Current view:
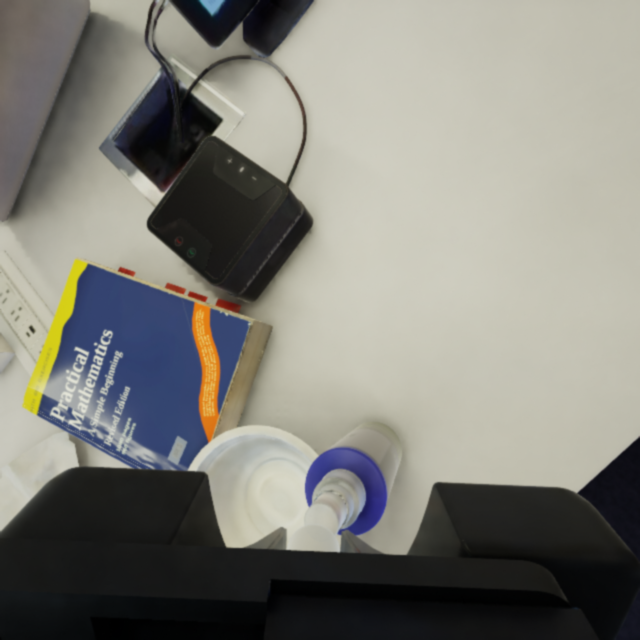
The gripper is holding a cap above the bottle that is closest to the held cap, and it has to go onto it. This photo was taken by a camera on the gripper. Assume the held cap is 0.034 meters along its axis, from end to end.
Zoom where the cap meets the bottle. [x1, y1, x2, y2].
[250, 470, 380, 600]
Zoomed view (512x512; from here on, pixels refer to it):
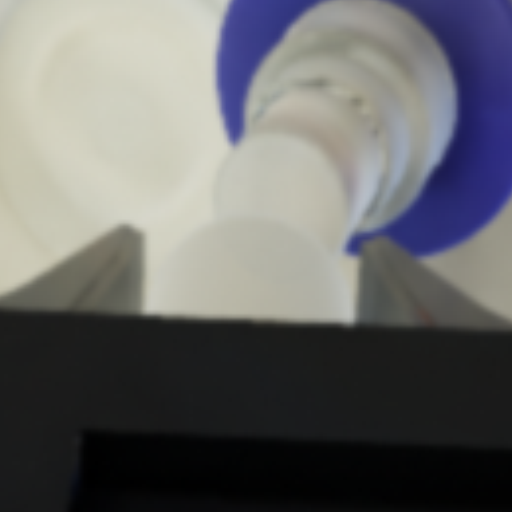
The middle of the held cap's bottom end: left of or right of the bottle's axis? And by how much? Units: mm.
3.2 mm right
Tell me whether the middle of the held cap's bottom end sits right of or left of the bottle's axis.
right
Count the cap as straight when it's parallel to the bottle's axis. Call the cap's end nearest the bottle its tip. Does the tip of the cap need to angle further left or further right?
Further right
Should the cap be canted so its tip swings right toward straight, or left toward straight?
Right
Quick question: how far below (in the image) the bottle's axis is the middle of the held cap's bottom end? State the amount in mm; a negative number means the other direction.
+3.5
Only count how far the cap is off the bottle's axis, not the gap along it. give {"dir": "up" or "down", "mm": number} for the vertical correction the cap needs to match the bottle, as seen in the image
{"dir": "up", "mm": 3.5}
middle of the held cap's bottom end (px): [249, 329]
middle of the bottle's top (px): [278, 209]
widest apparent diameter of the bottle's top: 158 px
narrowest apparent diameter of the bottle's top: 134 px
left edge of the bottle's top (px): [210, 201]
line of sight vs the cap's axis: 17°
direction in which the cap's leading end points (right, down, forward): [0.00, 0.26, 0.97]
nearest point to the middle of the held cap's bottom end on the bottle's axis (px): [220, 290]
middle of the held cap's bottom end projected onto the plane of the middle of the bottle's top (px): [304, 243]
